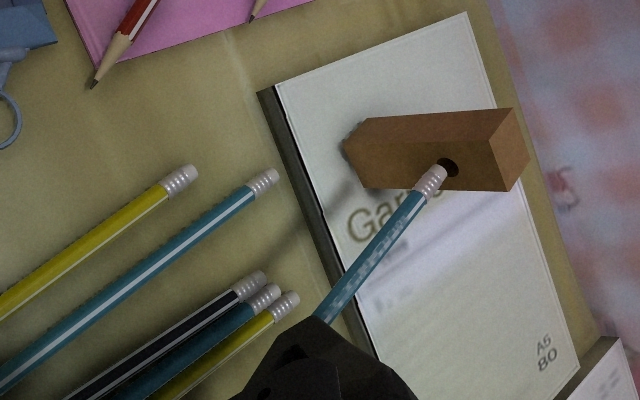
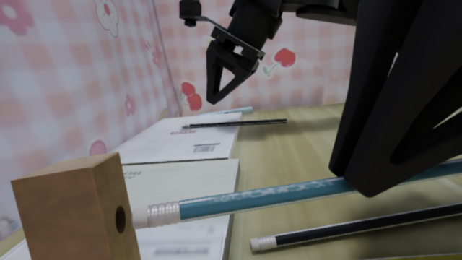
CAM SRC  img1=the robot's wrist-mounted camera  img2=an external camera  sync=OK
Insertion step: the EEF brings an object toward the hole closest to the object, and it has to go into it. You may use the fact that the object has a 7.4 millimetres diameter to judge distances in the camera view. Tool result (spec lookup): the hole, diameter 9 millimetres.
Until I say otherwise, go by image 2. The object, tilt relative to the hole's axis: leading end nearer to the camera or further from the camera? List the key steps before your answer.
Leading end at [133, 219]
50 mm back along its center line: [275, 196]
If it were straight, that would be at [277, 189]
The difference has a component of 3.0 px further from the camera
At about 0.77 px/mm, that's 3.0 / 0.77 = 3.9 mm
Its rear end leans asin(3.9 / 50) = 4° that way, so its leading end points nearer to the camera
=> nearer
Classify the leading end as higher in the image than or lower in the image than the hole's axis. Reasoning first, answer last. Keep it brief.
Leading end at [133, 219], hole at [120, 219]
Gap along the axis ≈ 4.6 mm
Pushed straight in, it lands at [118, 222]
Its miss has a component of 2.3 px toward the bottom of the picture
Scale that way ≈ 3.19 px/mm
Offset = 2.3 / 3.19 = 0.7 mm
=> lower
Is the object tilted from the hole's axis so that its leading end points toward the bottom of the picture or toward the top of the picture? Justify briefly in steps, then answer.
Leading end at [133, 219]
50 mm back along its center line: [275, 196]
If it were straight, that would be at [277, 189]
The difference has a component of 7.0 px toward the bottom of the picture
At about 2.86 px/mm, that's 7.0 / 2.86 = 2.4 mm
Its rear end leans asin(2.4 / 50) = 3° that way, so its leading end points toward the top of the picture
=> up
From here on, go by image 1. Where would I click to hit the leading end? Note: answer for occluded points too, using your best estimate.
[440, 170]
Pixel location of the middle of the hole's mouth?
[447, 167]
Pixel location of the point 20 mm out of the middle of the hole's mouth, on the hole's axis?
[421, 201]
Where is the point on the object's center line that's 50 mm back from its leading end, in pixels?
[362, 267]
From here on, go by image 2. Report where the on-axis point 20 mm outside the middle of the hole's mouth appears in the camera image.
[180, 206]
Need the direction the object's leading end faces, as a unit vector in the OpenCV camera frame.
[-0.98, 0.09, -0.20]
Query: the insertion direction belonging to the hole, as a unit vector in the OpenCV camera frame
[-0.98, 0.16, -0.14]
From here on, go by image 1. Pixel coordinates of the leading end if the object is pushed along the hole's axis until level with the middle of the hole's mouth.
[445, 162]
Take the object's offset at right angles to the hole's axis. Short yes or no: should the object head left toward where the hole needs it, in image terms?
No
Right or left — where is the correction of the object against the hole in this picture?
Right
